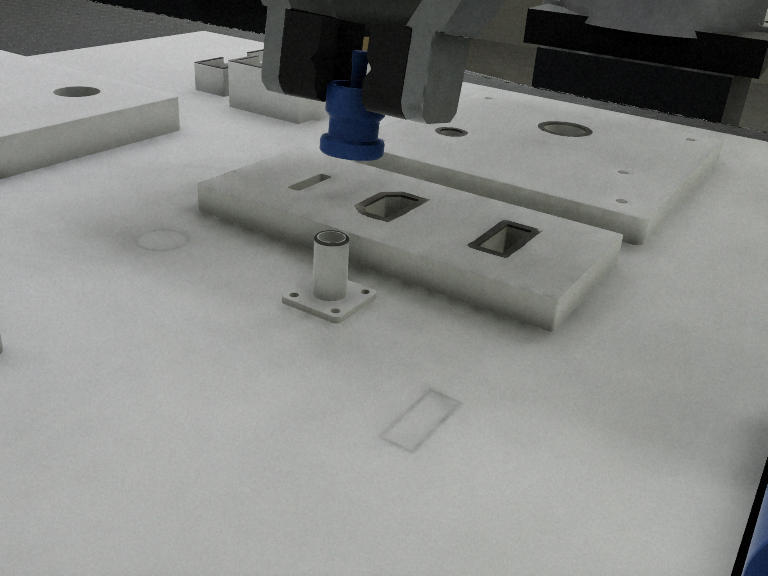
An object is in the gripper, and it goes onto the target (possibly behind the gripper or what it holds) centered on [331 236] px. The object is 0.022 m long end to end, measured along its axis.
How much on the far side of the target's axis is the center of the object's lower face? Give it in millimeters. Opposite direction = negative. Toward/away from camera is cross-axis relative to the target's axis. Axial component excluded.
+1
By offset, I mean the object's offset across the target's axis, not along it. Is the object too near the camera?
No
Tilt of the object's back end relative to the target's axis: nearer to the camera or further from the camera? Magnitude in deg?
Further, 5°
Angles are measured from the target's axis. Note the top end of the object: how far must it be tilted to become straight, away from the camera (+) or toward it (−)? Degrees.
-5°
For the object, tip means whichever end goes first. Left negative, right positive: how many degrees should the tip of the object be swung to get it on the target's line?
3°
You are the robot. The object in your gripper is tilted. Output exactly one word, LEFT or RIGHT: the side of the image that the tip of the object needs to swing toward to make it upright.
RIGHT
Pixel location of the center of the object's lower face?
(351, 153)
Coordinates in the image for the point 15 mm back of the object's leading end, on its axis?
(357, 85)
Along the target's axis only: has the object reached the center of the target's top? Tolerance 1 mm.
No
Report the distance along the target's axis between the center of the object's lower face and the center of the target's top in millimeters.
20 mm
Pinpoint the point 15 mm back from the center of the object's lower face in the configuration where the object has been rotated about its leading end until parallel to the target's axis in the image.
(354, 86)
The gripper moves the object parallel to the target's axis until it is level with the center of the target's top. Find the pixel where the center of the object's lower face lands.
(347, 235)
